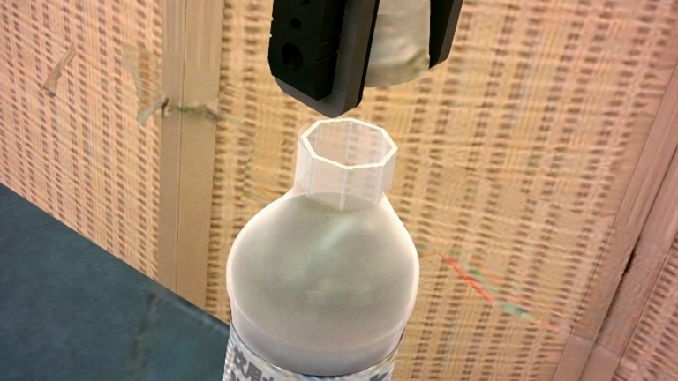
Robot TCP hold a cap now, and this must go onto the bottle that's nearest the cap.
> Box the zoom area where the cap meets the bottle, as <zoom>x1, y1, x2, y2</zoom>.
<zoom>250, 0, 500, 250</zoom>
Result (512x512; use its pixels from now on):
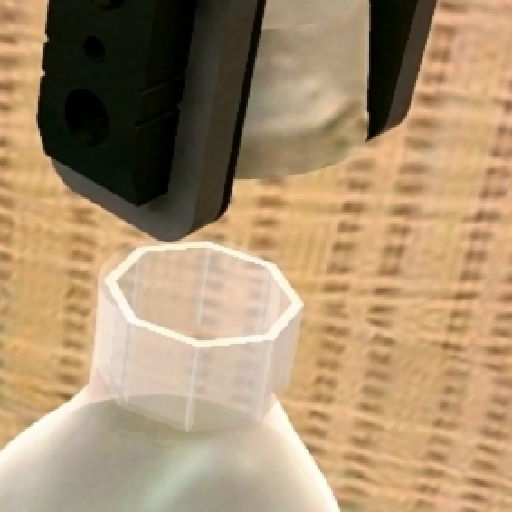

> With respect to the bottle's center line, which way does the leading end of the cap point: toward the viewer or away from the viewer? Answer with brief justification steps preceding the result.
If it were straight, the cap would be seen about 64° from end-on
It's seen about 69° from end-on
Its upper end leans 69 - 64 = 5° away from the viewer, so its leading end points toward the viewer
Final answer: toward

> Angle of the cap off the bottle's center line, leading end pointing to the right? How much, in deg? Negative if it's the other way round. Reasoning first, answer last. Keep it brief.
Leading end at (237, 129)
10 mm back along its center line: (238, 50)
If it were straight, that would be at (248, 53)
The difference has a component of 10.6 px to the left
At about 8.43 px/mm, that's 10.6 / 8.43 = 1.3 mm
Its upper end leans asin(1.3 / 10) = 7° that way, so its leading end points to the right
Final answer: 7

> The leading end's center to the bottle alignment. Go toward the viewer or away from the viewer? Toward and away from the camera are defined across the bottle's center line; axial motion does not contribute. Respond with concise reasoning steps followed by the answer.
Leading end at (237, 129), bottle at (203, 291)
Gap along the axis ≈ 24.8 mm
Pushed straight on, it lands at (212, 301)
Its miss has a component of 8.2 px toward the viewer
Scale that way ≈ 4.05 px/mm
Offset = 8.2 / 4.05 = 2.0 mm
Final answer: away
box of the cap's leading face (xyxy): [107, 85, 367, 179]
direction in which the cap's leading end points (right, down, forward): [0.00, 0.87, 0.49]
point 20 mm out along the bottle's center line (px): (223, 155)
